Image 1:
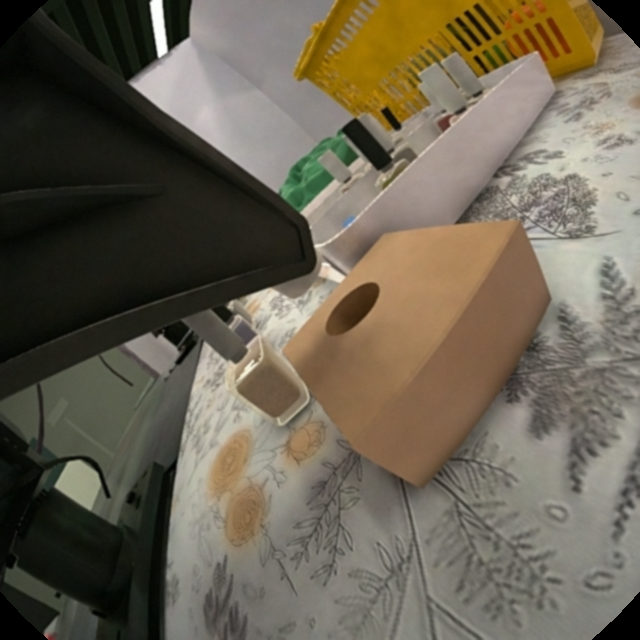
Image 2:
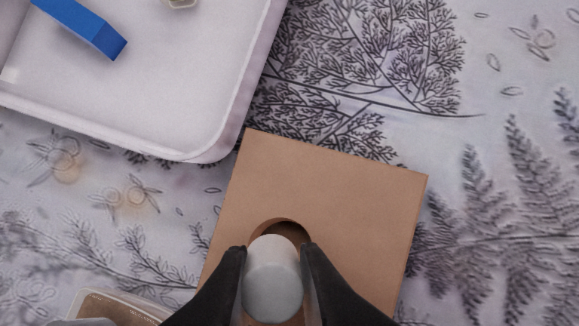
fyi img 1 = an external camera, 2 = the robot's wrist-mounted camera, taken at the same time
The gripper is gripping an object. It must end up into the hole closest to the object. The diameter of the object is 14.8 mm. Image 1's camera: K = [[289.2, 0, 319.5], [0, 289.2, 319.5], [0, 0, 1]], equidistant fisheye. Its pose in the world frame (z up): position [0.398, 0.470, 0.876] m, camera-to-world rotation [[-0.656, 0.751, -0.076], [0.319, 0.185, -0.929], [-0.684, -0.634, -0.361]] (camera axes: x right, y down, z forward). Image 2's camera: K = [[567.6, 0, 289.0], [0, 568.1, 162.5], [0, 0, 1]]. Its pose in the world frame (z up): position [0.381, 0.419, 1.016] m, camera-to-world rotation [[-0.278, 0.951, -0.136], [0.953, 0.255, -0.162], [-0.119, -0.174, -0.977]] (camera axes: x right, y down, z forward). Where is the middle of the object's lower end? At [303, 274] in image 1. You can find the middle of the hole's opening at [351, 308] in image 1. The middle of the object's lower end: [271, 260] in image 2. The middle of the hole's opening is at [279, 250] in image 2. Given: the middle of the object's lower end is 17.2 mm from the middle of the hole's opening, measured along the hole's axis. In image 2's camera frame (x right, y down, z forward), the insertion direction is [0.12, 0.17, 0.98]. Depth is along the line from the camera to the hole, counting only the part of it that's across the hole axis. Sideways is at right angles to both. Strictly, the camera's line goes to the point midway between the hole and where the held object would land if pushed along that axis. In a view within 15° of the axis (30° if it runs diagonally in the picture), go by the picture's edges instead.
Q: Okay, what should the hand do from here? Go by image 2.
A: Tilt the object's rear end 8.4° to the left and 16.0° toward the top of the picture, pivoting on its leading end. Shift the object 3 mm toward the top of the picture. Then guide it straight in.

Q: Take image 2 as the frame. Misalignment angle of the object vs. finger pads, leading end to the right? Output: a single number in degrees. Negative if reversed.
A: 0.1

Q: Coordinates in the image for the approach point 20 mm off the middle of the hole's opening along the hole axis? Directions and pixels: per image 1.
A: [302, 259]

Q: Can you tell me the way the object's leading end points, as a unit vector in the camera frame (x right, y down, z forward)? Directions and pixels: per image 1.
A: [0.73, 0.39, 0.56]

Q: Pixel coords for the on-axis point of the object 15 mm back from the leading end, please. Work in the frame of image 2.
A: [271, 276]

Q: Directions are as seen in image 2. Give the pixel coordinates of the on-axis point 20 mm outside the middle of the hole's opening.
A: [269, 248]

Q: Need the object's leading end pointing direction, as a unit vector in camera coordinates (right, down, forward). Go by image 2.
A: [-0.03, -0.10, 0.99]

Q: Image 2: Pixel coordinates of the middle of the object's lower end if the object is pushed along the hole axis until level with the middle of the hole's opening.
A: [280, 260]

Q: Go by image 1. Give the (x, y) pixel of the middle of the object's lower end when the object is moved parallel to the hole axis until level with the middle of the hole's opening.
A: [346, 315]
